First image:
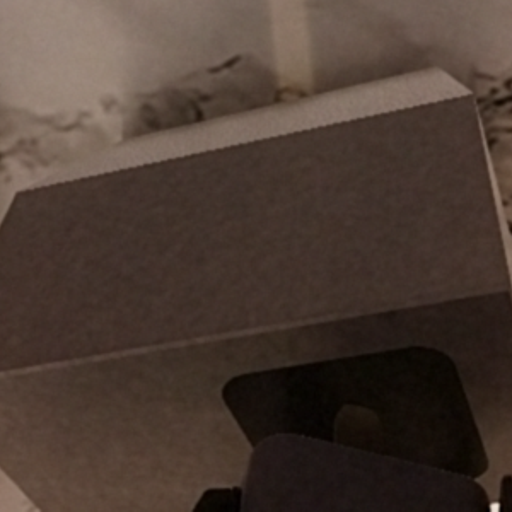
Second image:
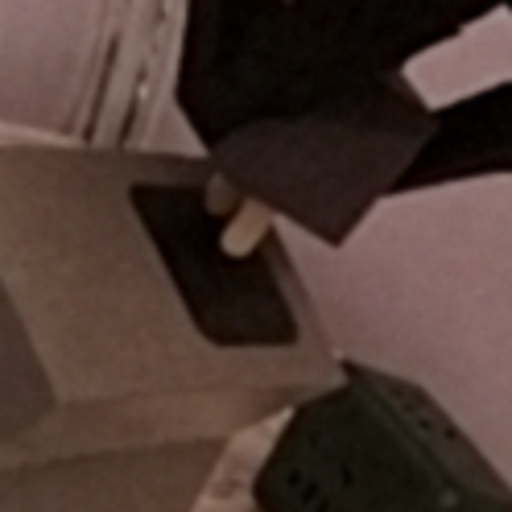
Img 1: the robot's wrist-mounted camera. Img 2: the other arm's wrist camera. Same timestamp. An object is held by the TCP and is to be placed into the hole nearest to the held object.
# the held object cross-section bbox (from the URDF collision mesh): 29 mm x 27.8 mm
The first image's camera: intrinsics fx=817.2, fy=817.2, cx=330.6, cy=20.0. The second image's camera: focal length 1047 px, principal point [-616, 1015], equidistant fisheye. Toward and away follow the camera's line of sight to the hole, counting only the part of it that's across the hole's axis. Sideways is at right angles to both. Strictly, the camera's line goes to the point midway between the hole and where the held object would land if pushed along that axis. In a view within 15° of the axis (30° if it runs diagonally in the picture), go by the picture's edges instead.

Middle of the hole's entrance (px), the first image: [359, 431]
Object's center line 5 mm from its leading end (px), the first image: [345, 478]
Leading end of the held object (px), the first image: [345, 448]
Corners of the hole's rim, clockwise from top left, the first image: [210, 379], [446, 340], [494, 478], [288, 505]
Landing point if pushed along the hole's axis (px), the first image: [345, 414]
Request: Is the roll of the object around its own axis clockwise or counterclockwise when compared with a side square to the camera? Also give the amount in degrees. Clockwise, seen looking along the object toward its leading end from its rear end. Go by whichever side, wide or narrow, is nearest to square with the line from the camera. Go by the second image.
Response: Counterclockwise, 30 deg
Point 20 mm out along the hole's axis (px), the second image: [284, 218]
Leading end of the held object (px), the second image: [220, 230]
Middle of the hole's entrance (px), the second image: [218, 263]
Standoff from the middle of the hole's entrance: 4.9 mm
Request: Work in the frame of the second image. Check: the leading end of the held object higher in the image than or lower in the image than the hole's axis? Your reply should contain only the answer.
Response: Higher
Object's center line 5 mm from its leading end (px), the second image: [232, 212]
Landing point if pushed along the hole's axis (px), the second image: [204, 241]
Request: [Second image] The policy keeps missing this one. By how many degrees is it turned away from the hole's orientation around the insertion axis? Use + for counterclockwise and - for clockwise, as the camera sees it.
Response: -32°
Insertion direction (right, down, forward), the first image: [0.02, -0.54, 0.84]
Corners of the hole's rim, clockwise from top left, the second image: [119, 182], [228, 189], [306, 345], [204, 347]
